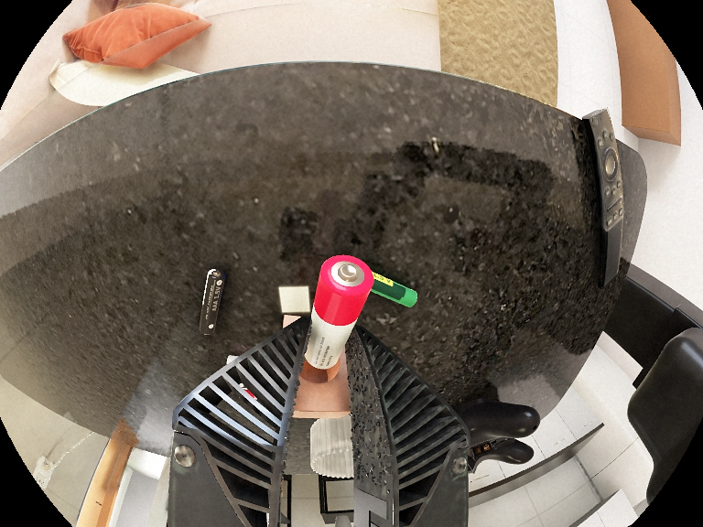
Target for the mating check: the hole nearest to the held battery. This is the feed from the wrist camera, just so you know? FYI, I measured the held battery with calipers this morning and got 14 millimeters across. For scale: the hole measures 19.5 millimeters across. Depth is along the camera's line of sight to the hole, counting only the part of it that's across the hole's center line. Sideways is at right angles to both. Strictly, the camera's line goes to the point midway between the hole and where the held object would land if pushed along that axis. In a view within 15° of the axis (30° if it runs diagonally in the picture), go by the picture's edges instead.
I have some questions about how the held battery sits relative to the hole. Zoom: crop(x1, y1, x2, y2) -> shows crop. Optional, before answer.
crop(250, 260, 390, 400)
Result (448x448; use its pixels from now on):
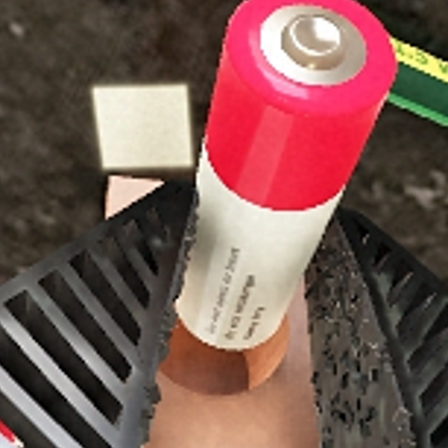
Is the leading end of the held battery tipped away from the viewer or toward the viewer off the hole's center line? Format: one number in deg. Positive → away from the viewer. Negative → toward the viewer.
-5
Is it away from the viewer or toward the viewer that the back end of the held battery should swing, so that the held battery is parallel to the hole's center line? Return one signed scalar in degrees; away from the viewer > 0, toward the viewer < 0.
-5
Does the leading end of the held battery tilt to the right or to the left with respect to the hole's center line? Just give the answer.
Right
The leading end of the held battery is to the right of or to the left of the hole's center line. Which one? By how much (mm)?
0 mm
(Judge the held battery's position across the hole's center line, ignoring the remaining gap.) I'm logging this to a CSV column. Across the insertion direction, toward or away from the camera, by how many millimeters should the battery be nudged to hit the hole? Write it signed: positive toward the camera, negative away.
2
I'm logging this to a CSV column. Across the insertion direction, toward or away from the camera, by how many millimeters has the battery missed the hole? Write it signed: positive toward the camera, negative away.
-2
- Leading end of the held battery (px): [230, 299]
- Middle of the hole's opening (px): [215, 323]
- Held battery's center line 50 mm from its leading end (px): [316, 35]
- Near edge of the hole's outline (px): [183, 388]
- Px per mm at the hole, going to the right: 7.7
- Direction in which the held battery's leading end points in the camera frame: [-0.22, 0.69, 0.69]
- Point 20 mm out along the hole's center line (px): [240, 271]
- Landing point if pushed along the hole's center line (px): [225, 309]
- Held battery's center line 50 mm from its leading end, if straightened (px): [332, 90]
